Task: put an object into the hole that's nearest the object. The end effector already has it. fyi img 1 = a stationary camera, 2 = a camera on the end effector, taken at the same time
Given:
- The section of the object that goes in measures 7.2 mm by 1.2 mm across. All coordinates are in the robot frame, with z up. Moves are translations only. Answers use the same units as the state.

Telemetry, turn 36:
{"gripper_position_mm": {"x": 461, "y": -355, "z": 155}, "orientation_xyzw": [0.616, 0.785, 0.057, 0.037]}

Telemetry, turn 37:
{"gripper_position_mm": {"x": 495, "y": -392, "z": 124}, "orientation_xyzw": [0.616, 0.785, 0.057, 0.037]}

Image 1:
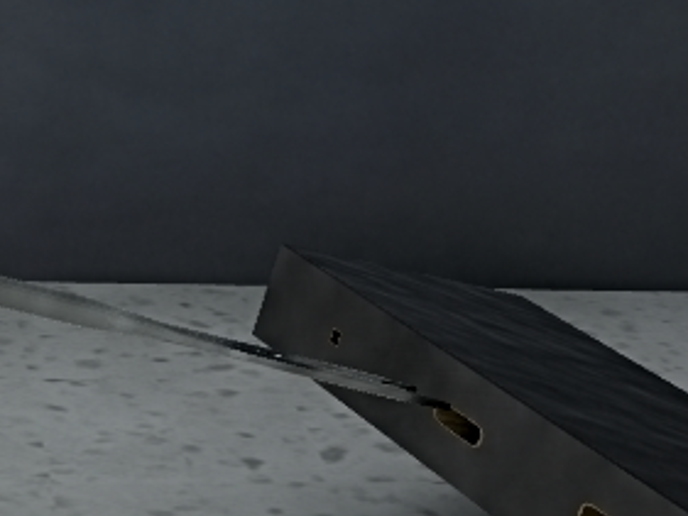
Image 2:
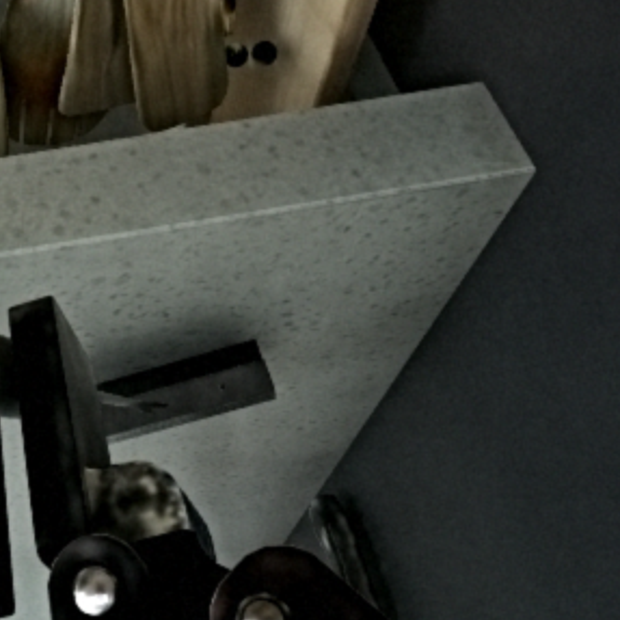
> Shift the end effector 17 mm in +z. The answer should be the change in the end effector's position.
{"x": 0, "y": 0, "z": 17}
